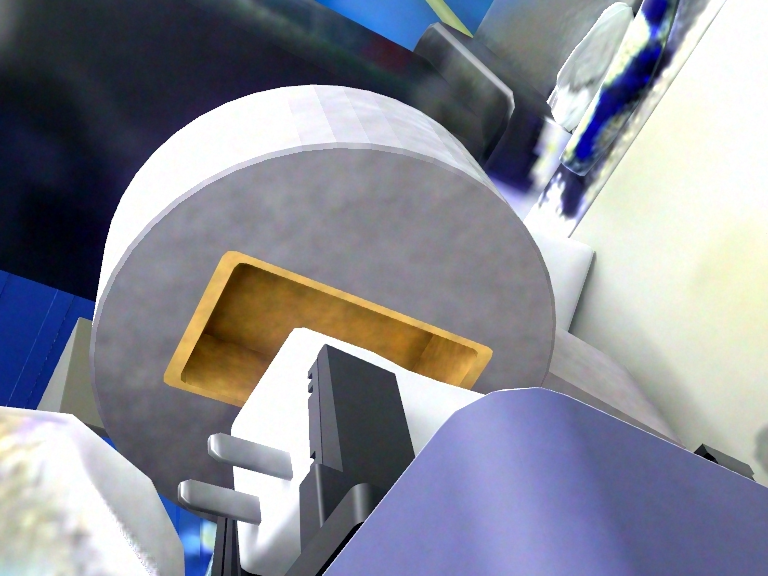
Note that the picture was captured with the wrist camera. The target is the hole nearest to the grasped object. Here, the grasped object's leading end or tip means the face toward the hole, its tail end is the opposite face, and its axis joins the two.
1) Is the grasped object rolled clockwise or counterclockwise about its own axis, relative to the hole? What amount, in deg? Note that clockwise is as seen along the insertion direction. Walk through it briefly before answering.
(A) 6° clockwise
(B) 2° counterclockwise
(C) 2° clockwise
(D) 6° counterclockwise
Across its leading end, its midline runs from (261, 374) to (489, 447)
Matched to the hole, that would run from (258, 377) to (491, 445)
So it's rolled about 2° clockwise
Answer: C
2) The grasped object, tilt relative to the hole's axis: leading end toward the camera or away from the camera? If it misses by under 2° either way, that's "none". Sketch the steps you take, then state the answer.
If it were straight, the grasped object would be seen about 39° from end-on
It's seen about 45° from end-on
Its tail end leans 45 - 39 = 6° away from the camera, so its leading end points toward the camera
Answer: toward
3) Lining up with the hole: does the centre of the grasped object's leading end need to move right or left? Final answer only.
left
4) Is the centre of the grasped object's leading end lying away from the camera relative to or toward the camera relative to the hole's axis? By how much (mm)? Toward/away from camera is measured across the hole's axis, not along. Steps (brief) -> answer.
Leading end at (382, 413), hole at (333, 365)
Gap along the axis ≈ 10.7 mm
Pushed straight in, it lands at (374, 386)
Its miss has a component of 31.8 px away from the camera
Scale that way ≈ 3.4 px/mm
Offset = 31.8 / 3.4 = 9.4 mm
Answer: away, 9.4 mm
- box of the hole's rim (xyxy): [177, 260, 481, 454]
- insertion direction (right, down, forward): [-0.19, -0.49, 0.85]
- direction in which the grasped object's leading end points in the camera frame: [-0.19, -0.57, 0.80]
